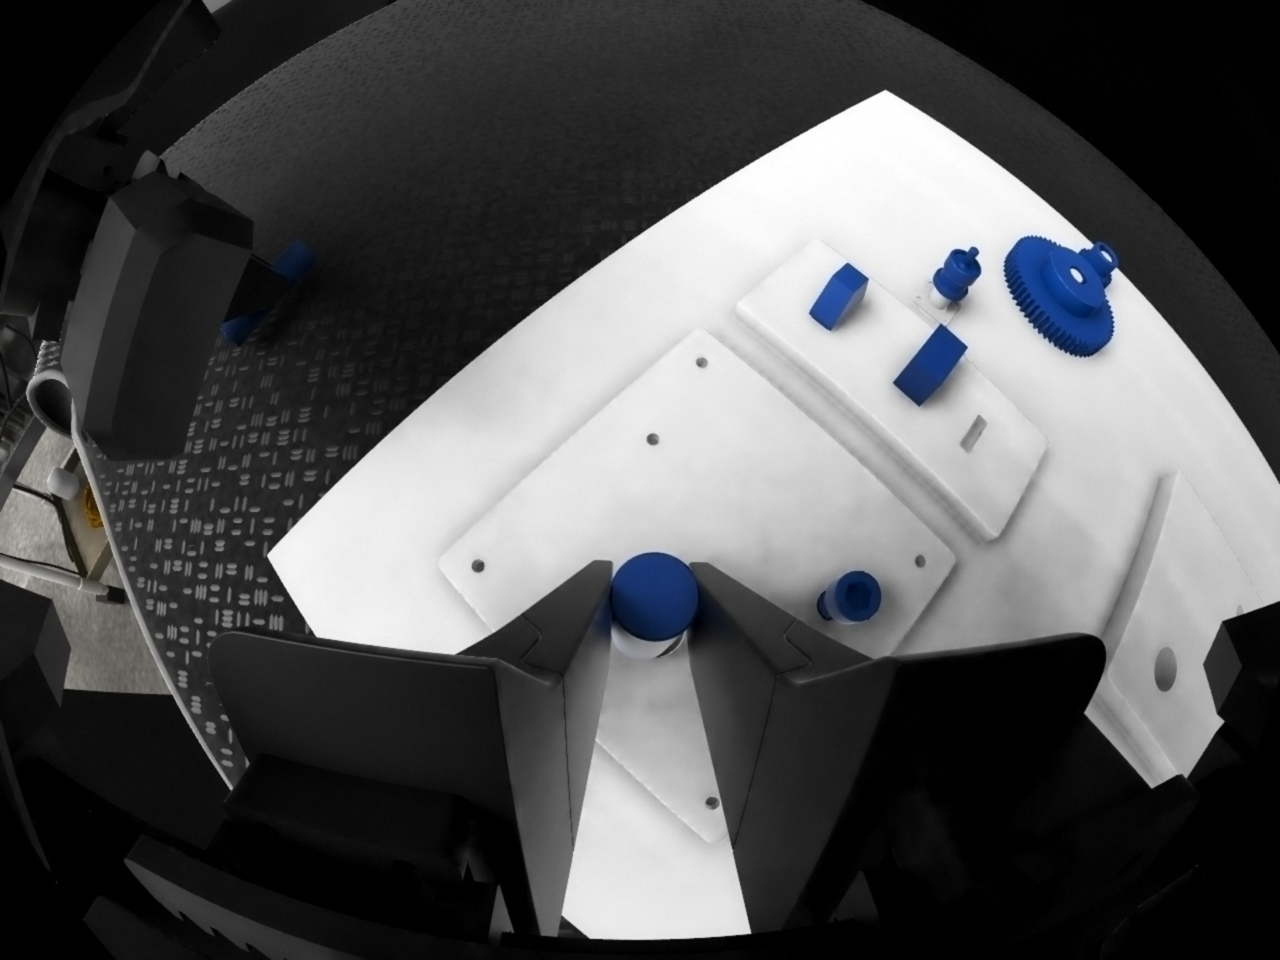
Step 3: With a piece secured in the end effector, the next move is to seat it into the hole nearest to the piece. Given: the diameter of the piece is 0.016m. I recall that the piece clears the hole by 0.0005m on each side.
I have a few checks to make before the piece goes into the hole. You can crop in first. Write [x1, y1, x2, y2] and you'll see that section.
[550, 550, 720, 720]
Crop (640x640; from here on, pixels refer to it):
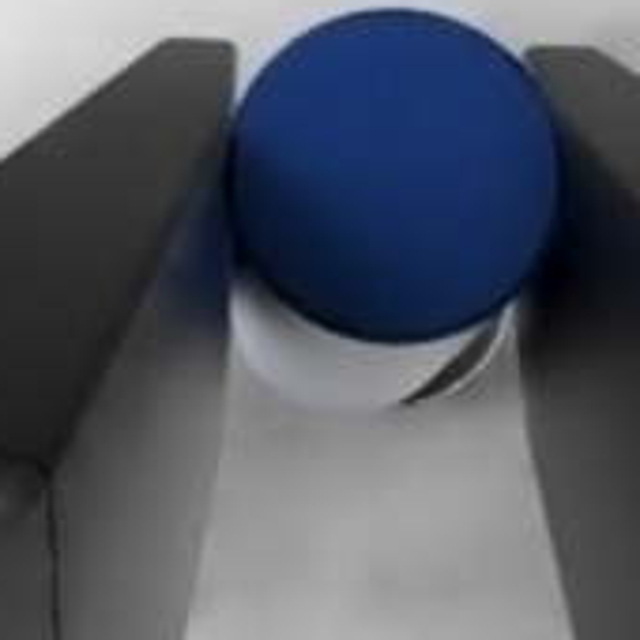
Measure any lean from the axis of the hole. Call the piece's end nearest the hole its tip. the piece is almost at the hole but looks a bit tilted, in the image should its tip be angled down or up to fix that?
its tip should be angled up.
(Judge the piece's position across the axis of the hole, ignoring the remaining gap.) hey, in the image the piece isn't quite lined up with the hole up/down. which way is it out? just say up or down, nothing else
down
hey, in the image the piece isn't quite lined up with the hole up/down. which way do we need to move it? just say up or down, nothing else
up
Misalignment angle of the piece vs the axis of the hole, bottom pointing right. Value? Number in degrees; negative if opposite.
-2
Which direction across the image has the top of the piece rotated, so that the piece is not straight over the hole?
Right
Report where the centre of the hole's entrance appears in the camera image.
x=392, y=282
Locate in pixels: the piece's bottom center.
x=346, y=301
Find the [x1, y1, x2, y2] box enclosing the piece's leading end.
[230, 189, 461, 415]
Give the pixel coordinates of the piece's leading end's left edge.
x=230, y=300
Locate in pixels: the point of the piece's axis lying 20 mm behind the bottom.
x=361, y=261
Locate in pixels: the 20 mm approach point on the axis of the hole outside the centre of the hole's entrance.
x=401, y=264
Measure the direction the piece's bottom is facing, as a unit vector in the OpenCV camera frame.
[-0.04, 0.39, 0.92]
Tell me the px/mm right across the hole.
14.3
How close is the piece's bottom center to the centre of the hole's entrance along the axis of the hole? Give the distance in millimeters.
Hard to tell when looking along the axis: roughly 0 to 10 mm. A look from the side would settle it.
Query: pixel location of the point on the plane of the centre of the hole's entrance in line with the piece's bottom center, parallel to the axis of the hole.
x=345, y=302
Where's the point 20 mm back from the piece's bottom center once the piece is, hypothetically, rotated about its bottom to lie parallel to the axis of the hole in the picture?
x=347, y=285
